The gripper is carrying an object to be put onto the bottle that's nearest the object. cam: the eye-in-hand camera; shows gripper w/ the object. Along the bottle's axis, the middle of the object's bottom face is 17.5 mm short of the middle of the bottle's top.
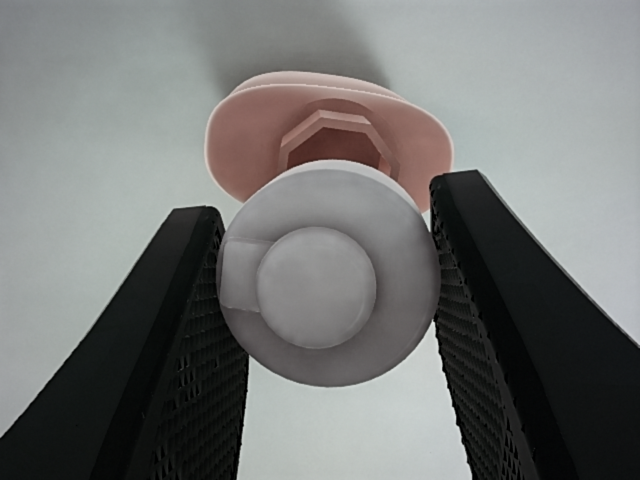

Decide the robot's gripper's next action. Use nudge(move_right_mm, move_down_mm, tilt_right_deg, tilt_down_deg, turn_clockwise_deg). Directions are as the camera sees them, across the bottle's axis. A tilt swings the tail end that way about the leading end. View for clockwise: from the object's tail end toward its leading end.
nudge(1.4, -6.6, 6, 5, 0)
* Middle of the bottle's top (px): x=337, y=180
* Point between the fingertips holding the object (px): x=329, y=243
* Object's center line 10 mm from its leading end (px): x=328, y=274
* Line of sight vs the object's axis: 14 degrees
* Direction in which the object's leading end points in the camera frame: [0.08, -0.20, 0.98]
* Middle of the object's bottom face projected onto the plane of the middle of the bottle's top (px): x=328, y=221
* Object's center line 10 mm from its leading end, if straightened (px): x=337, y=280
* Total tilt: 8 degrees
